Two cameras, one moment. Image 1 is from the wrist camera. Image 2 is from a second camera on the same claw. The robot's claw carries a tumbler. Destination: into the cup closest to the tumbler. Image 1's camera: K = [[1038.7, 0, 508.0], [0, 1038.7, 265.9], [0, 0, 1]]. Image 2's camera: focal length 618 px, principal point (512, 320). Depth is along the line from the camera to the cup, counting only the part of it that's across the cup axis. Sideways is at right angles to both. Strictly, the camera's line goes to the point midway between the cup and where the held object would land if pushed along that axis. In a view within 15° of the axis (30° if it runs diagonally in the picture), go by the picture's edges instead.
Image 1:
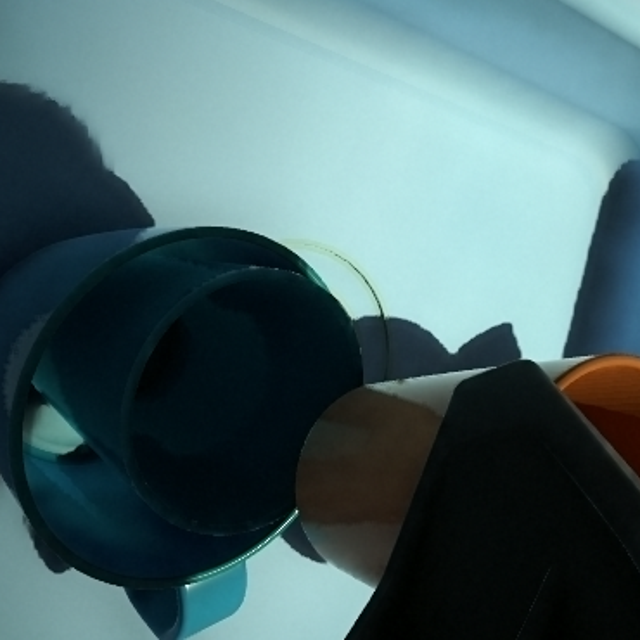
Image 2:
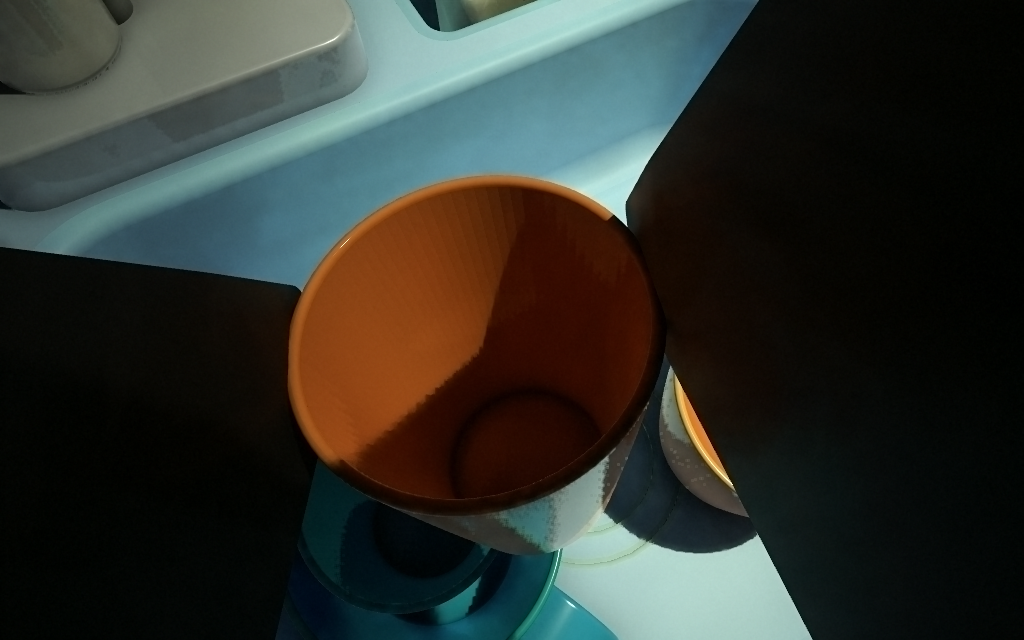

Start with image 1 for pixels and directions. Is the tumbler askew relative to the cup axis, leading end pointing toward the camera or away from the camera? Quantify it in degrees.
9 degrees away

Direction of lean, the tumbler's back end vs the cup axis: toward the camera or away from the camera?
Toward

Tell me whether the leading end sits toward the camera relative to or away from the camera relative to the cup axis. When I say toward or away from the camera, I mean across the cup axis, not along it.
Away

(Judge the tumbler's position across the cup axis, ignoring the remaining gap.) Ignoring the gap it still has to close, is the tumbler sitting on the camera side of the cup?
No

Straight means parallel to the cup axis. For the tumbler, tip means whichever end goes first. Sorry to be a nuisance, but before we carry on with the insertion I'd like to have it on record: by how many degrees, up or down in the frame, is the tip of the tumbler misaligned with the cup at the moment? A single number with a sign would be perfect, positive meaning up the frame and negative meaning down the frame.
-9°

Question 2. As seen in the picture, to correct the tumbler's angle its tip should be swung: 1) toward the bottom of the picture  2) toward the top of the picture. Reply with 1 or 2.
2
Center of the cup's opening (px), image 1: (254, 403)
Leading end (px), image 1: (375, 477)
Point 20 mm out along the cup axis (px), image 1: (333, 440)
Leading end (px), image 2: (529, 467)
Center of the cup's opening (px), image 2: (403, 491)
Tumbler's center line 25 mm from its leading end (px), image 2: (507, 414)
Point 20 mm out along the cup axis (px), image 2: (387, 471)
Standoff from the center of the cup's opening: 6.4 mm
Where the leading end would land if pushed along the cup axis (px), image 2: (527, 473)
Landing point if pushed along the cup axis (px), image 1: (351, 465)
